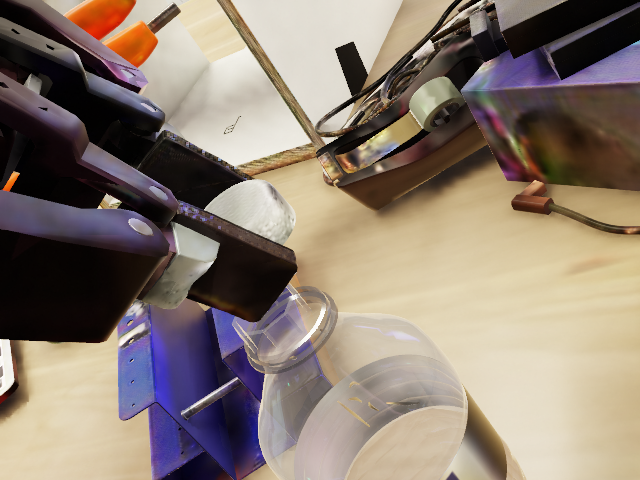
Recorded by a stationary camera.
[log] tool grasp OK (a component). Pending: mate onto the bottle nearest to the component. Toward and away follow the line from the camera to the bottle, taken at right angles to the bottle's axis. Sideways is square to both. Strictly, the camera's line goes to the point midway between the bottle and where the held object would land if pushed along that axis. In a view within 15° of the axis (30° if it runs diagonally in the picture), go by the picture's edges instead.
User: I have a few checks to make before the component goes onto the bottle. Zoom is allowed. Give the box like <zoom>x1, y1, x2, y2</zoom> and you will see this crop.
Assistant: <zoom>140, 140, 380, 380</zoom>
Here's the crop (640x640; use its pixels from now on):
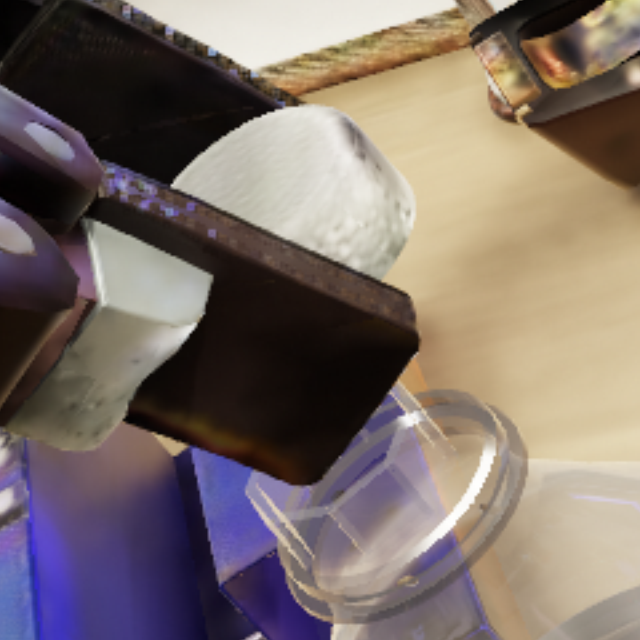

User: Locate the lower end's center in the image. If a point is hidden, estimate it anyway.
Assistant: (307, 258)

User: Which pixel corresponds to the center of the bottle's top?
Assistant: (330, 446)

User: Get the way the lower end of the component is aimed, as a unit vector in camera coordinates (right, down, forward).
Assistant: [0.48, 0.66, 0.57]

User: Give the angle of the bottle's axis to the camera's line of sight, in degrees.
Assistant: 58°

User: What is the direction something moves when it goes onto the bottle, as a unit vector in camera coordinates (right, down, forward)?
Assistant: [0.51, 0.70, 0.51]

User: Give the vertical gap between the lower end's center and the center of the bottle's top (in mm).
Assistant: 14.8 mm

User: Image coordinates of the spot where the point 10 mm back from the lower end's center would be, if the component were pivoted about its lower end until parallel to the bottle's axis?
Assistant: (253, 190)

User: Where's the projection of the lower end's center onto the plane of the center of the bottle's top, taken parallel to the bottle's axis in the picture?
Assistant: (381, 354)

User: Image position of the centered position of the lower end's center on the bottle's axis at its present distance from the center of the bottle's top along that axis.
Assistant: (250, 350)

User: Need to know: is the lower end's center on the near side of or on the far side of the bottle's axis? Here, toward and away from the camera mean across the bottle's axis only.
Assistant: Far side

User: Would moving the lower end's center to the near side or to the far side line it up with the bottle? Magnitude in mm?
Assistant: Near side, 8.0 mm

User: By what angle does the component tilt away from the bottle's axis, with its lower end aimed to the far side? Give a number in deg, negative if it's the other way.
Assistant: 4

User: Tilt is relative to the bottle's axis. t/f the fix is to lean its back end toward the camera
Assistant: false
